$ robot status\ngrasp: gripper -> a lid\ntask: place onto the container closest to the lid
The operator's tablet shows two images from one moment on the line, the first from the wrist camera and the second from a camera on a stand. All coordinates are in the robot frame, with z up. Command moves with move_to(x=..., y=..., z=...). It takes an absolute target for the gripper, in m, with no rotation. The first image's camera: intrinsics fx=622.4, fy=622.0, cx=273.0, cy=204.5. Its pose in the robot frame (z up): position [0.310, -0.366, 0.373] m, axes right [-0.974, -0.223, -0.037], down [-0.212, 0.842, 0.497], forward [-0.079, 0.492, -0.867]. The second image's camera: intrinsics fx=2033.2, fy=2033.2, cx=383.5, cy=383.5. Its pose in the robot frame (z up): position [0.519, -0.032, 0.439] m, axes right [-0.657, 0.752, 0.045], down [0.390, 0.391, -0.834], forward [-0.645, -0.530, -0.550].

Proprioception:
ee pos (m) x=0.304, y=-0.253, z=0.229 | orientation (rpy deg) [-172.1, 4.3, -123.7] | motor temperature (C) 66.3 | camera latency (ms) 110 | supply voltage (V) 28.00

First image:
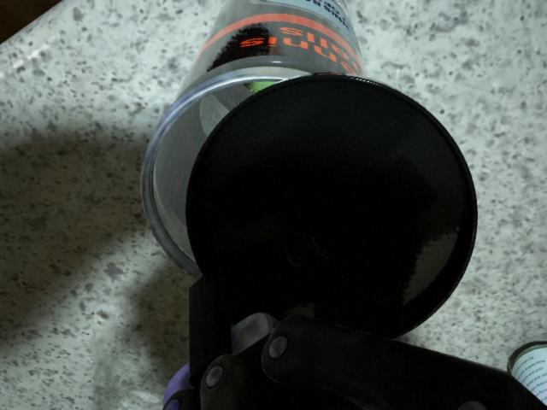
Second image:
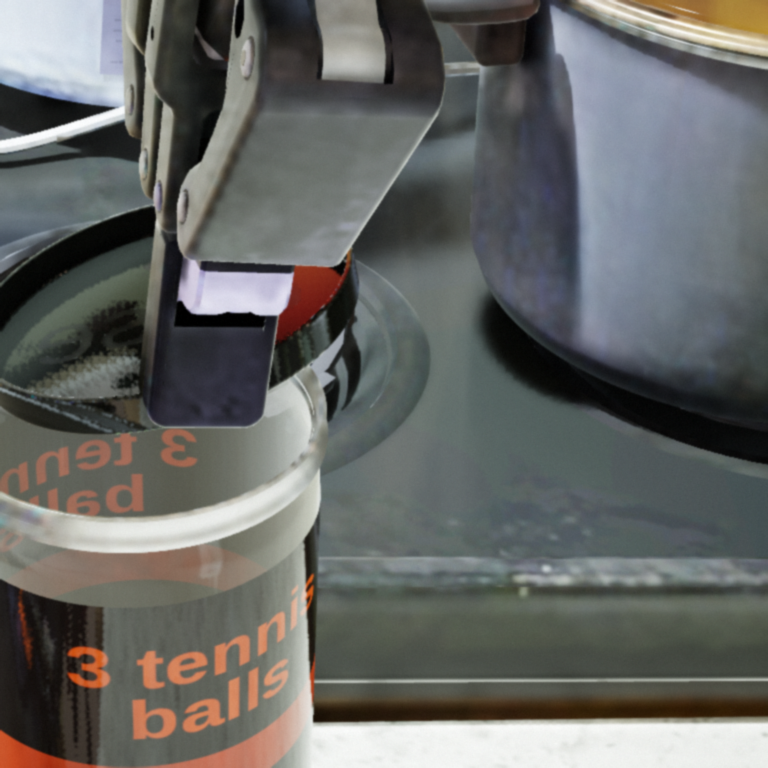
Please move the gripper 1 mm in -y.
move_to(x=0.304, y=-0.254, z=0.229)
